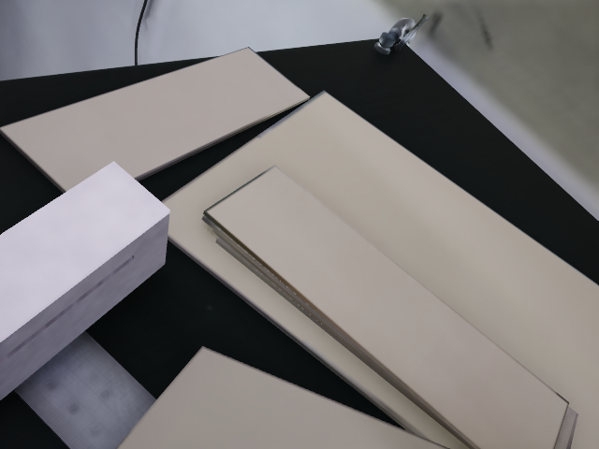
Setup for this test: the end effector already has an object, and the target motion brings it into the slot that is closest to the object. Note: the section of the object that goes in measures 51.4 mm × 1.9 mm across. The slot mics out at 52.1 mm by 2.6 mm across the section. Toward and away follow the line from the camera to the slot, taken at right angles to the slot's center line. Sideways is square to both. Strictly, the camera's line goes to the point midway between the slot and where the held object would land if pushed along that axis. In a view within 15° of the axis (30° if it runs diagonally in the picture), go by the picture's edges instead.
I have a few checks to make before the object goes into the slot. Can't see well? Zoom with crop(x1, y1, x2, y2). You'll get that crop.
crop(0, 79, 370, 449)
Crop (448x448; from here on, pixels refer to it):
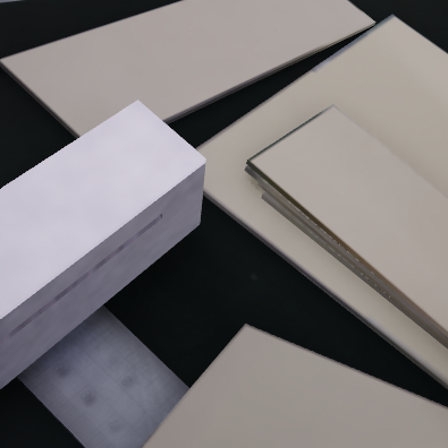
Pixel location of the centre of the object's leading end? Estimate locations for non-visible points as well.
(177, 405)
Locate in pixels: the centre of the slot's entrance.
(74, 284)
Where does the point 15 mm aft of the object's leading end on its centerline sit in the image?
(234, 432)
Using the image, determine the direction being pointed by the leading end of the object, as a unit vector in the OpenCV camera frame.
[-0.89, -0.26, 0.37]
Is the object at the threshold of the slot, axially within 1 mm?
no
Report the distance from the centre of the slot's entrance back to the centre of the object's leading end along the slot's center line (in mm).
36
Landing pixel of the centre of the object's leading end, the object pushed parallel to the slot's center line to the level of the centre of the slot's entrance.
(65, 296)
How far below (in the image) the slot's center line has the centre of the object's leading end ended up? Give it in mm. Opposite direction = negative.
+3
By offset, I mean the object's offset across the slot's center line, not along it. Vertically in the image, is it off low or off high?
Low
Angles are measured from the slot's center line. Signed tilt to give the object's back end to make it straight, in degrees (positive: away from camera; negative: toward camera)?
+20°
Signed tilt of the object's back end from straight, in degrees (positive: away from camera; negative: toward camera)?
-20°
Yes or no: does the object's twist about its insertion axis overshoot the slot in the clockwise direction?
Yes
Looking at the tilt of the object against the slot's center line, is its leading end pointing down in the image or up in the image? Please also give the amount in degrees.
15° down
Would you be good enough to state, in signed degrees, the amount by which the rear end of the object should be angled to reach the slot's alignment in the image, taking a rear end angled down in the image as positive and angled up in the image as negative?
+15°
